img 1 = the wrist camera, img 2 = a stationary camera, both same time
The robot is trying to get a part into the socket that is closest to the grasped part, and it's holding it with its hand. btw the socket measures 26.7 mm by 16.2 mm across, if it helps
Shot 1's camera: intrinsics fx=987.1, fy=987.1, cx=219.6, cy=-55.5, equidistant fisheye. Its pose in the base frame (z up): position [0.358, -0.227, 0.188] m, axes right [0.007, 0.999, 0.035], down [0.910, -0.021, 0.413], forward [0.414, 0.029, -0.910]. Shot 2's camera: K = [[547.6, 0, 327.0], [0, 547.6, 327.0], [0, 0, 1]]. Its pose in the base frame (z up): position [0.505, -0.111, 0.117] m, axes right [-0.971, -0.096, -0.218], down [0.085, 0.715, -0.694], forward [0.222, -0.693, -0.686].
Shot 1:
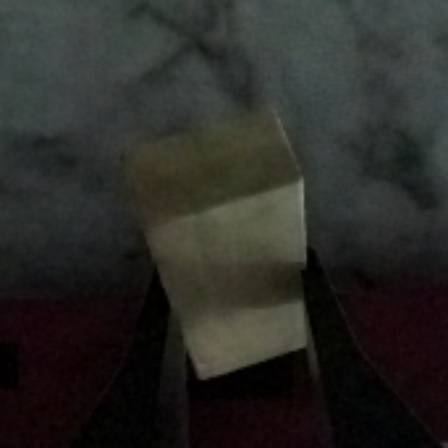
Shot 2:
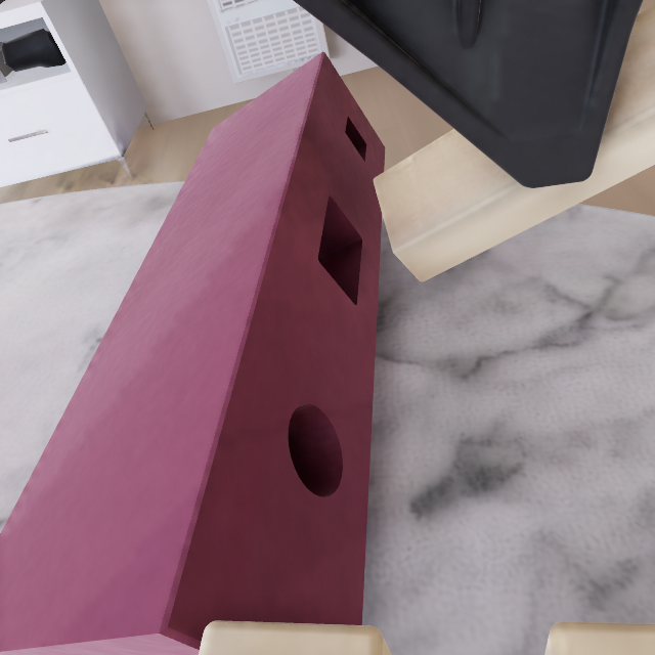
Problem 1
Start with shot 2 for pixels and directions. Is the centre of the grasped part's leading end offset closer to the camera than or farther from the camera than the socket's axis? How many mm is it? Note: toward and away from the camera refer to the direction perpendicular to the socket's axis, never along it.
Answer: farther, 1.0 mm

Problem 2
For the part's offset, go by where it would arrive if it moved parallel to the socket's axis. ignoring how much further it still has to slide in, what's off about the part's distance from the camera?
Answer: it's too far

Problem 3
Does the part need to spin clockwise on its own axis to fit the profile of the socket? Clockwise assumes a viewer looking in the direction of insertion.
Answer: yes

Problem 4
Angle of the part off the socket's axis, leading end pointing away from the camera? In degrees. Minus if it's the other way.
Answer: -4

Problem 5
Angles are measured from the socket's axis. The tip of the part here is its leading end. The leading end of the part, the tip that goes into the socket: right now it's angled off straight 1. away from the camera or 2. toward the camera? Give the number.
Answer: 2

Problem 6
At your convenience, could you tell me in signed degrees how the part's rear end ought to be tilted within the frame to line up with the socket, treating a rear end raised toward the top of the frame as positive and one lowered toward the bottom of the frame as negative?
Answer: -4°

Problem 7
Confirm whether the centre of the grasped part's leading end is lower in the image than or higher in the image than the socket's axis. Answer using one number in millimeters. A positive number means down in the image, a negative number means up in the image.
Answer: 1.6

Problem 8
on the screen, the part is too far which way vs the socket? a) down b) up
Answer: a

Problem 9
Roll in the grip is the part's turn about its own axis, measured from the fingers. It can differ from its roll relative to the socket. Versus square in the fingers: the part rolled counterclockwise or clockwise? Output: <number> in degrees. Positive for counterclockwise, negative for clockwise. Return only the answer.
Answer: 14

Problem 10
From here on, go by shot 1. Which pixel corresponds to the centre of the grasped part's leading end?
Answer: (244, 335)

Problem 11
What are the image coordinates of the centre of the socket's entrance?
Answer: (243, 364)

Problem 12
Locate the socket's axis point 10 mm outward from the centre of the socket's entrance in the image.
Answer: (244, 349)

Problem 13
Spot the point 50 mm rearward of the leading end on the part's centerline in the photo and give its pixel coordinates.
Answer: (224, 237)

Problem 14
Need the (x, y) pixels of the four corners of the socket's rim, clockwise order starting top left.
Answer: (183, 333), (300, 329), (305, 395), (184, 400)

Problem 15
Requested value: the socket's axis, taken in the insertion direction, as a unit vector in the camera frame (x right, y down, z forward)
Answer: [-0.01, 0.69, 0.72]

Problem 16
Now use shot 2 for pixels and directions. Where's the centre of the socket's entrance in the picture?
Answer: (342, 248)

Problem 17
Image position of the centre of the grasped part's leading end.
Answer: (395, 230)

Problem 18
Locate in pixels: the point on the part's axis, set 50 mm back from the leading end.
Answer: (614, 107)

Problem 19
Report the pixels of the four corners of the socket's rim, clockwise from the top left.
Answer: (329, 193), (362, 238), (356, 306), (317, 260)

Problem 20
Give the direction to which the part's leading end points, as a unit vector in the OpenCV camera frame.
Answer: [-0.82, 0.42, 0.40]

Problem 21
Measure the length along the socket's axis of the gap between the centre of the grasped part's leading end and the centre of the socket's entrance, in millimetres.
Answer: 13.7 mm

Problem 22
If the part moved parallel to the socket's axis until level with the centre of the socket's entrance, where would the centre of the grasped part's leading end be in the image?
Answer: (346, 253)

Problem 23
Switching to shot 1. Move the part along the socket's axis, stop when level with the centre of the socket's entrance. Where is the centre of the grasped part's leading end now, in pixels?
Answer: (242, 357)

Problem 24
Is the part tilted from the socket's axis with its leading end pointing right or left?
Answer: right
